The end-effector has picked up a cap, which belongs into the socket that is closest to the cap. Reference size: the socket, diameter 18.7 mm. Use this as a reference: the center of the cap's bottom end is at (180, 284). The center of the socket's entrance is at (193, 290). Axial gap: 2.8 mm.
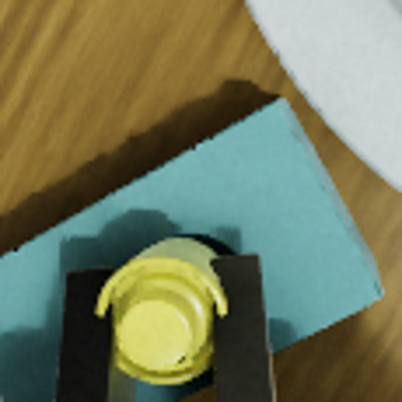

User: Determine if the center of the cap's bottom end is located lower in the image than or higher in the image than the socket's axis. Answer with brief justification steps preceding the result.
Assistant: Leading end at (180, 284), socket at (193, 290)
Gap along the axis ≈ 2.8 mm
Pushed straight in, it lands at (183, 281)
Its miss has a component of 9.2 px toward the top of the picture
Scale that way ≈ 6.05 px/mm
Offset = 9.2 / 6.05 = 1.5 mm
Answer: Higher
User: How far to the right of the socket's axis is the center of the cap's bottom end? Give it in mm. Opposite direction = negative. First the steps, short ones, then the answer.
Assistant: Leading end at (180, 284), socket at (193, 290)
Gap along the axis ≈ 2.8 mm
Pushed straight in, it lands at (183, 281)
Its miss has a component of 10.1 px left
Scale that way ≈ 6.12 px/mm
Offset = 10.1 / 6.12 = 1.7 mm
Answer: -1.7
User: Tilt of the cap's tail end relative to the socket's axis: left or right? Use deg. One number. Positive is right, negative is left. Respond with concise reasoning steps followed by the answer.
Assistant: Leading end at (180, 284)
20 mm back along its center line: (162, 319)
If it were straight, that would be at (156, 313)
The difference has a component of 5.6 px right
At about 7.13 px/mm, that's 5.6 / 7.13 = 0.8 mm
Its tail end leans asin(0.8 / 20) = 2° that way, so its leading end points left
Answer: 2
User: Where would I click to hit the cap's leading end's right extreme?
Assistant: (228, 286)
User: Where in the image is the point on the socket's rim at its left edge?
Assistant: (136, 288)
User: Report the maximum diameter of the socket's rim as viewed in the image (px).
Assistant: 115
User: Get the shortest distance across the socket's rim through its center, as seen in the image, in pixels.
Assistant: 111
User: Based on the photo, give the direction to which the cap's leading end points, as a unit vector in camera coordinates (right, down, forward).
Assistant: [0.20, -0.14, 0.97]
